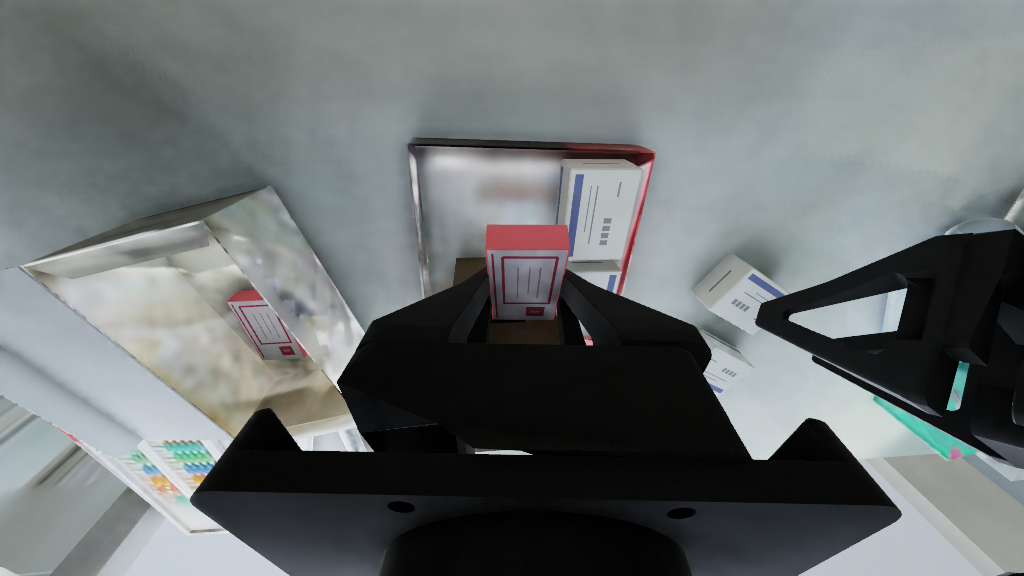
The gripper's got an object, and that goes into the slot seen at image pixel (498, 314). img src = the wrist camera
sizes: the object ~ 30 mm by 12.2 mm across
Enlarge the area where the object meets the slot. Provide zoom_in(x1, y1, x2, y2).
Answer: zoom_in(440, 170, 610, 340)
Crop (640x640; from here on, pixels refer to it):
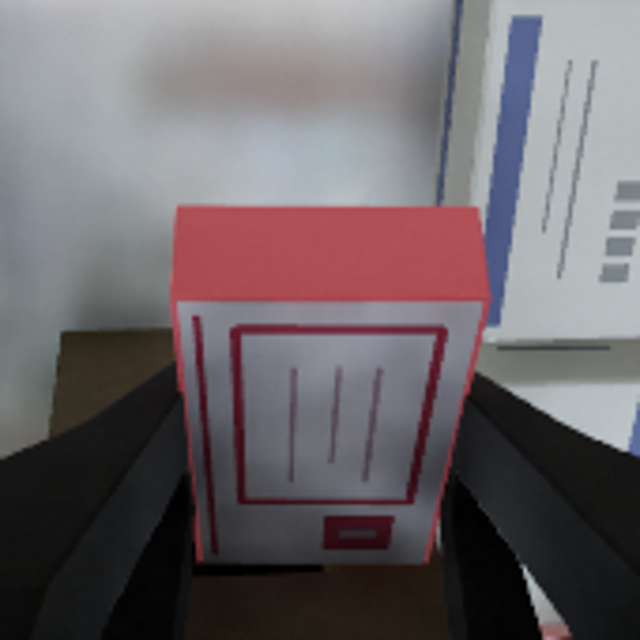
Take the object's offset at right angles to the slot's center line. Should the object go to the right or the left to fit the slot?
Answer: It should go to the left.
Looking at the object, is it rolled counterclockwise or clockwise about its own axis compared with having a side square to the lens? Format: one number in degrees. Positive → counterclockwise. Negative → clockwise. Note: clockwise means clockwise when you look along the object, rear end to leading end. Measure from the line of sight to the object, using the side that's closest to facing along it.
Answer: +4
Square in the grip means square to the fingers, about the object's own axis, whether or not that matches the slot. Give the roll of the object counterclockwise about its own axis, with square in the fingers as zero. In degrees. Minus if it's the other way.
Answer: +1
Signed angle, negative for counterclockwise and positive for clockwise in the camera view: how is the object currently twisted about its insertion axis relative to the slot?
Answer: 5°
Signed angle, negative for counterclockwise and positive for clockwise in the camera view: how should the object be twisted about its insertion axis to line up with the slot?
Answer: -5°
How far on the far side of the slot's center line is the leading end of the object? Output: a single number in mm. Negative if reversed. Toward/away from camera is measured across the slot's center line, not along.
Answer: -0.3
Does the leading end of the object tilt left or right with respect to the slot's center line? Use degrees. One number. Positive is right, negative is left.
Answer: +1
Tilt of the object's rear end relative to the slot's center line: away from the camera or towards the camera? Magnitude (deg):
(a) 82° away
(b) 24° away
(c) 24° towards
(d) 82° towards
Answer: c
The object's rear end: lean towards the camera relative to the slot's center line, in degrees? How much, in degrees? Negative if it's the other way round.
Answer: +24
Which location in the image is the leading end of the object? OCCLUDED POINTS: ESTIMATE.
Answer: (312, 523)
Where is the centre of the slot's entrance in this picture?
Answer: (218, 545)
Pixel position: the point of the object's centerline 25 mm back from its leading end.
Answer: (318, 416)
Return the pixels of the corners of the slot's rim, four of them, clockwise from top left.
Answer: (104, 520), (325, 513), (338, 572), (101, 580)
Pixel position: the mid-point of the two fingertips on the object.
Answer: (318, 411)
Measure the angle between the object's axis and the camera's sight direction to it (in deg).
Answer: 30
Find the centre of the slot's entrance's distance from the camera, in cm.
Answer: 16.2 cm
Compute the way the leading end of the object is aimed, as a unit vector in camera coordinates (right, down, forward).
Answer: [0.00, 0.55, 0.84]
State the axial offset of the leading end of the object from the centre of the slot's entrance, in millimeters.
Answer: 4.4
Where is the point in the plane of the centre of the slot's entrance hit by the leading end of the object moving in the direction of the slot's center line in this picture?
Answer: (310, 549)
